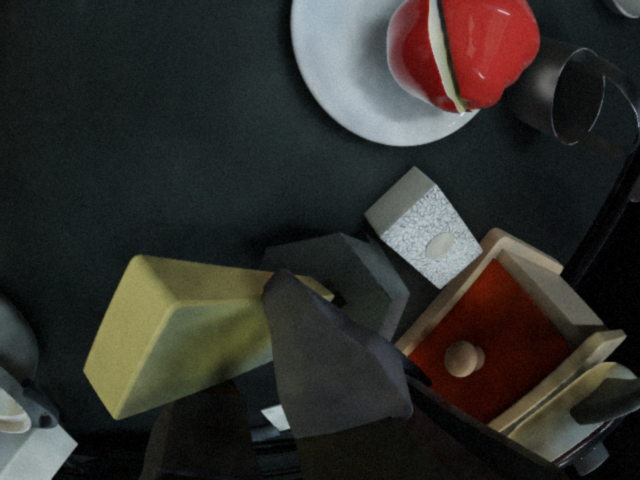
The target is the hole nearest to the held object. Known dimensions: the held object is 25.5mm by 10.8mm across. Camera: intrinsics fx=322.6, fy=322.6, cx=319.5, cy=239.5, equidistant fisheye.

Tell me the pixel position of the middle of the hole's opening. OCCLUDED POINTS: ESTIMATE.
[309, 311]
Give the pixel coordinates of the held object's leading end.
[302, 314]
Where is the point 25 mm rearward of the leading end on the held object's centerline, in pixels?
[271, 320]
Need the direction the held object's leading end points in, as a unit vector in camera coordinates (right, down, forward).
[0.30, 0.14, 0.94]
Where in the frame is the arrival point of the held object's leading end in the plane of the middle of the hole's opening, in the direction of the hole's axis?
[309, 312]
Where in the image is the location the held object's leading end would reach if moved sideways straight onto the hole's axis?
[302, 313]
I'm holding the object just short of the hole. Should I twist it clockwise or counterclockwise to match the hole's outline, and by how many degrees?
Clockwise, 15 degrees.
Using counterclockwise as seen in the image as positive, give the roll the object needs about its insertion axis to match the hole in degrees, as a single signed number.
-15
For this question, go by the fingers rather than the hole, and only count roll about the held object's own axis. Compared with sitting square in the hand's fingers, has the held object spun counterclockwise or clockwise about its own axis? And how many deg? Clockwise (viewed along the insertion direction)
15° counterclockwise
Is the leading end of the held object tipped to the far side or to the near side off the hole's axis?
Far side
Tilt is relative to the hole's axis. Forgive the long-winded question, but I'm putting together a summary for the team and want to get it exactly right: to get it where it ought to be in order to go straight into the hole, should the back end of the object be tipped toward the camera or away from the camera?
Away
